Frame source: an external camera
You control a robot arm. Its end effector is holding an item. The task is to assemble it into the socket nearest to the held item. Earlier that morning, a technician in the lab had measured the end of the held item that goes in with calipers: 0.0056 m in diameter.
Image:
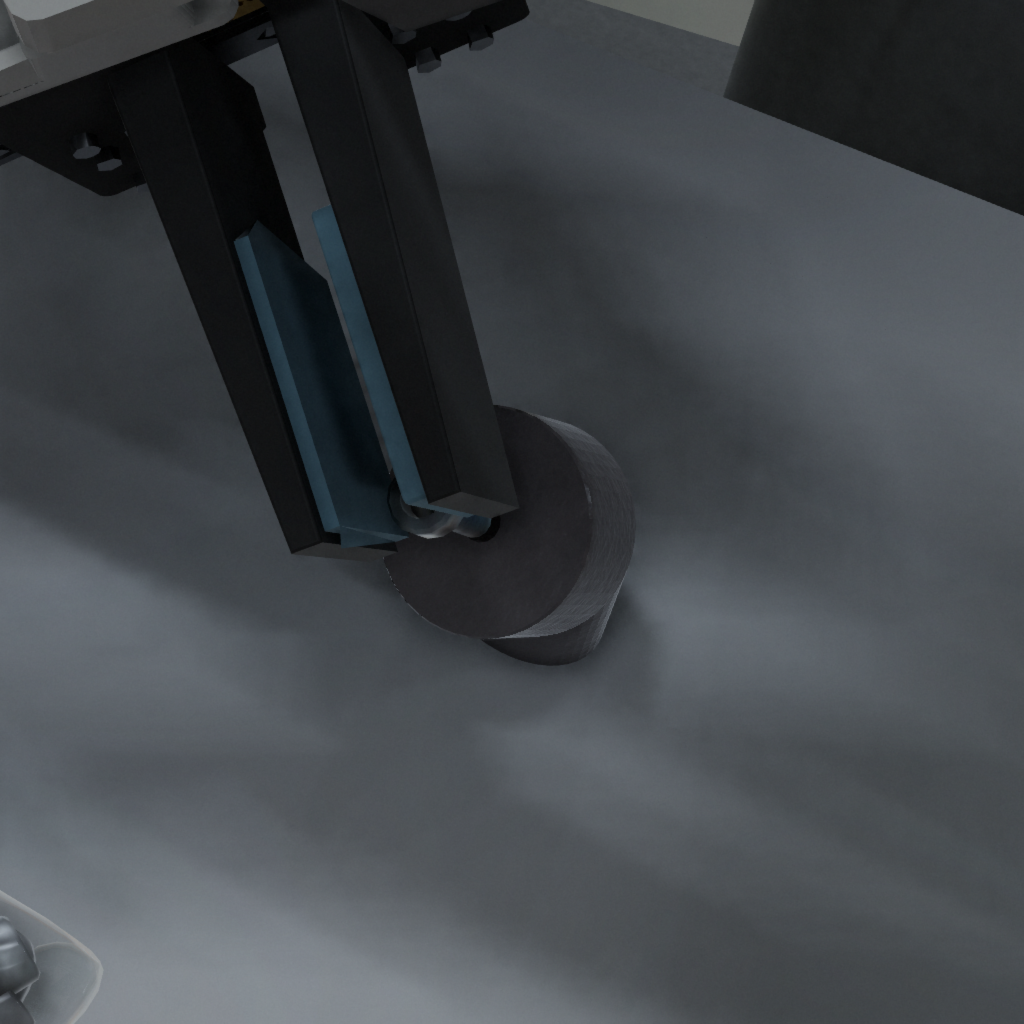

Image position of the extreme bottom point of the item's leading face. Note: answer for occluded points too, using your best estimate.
(471, 538)

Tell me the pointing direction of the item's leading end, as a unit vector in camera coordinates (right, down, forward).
[0.26, 0.11, 0.96]

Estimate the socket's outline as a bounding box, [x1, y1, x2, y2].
[461, 500, 500, 542]

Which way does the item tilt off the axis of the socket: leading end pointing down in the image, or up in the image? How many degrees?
Down, 4°

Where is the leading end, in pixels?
(474, 519)

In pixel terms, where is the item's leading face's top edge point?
(476, 500)

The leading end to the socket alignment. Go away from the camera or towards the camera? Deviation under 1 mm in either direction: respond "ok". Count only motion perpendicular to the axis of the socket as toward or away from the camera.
ok

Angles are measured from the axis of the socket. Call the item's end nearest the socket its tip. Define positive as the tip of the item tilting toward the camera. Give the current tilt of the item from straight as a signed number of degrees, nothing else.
-8

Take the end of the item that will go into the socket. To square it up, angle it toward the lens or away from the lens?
Toward the lens

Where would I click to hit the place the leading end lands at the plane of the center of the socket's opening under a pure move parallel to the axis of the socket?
(480, 520)

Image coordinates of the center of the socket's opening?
(481, 521)

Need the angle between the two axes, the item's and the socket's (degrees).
9°

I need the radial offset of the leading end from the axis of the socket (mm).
0.2 mm
